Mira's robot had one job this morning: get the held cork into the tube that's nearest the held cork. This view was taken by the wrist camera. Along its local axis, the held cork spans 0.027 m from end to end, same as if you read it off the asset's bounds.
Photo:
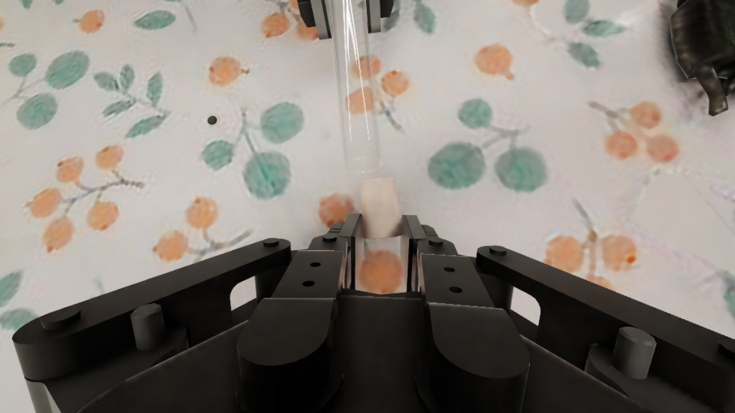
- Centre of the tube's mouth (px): (362, 166)
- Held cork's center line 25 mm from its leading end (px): (382, 232)
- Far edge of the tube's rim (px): (363, 172)
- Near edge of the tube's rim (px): (361, 159)
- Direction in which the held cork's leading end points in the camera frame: [-0.10, -1.00, -0.01]
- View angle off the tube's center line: 69°
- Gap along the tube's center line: 0.7 cm
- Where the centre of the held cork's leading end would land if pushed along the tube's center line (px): (375, 165)
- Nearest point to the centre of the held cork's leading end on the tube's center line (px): (364, 180)
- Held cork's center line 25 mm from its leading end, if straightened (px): (382, 231)
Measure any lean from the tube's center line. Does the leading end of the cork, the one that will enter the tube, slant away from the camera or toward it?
toward
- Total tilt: 13°
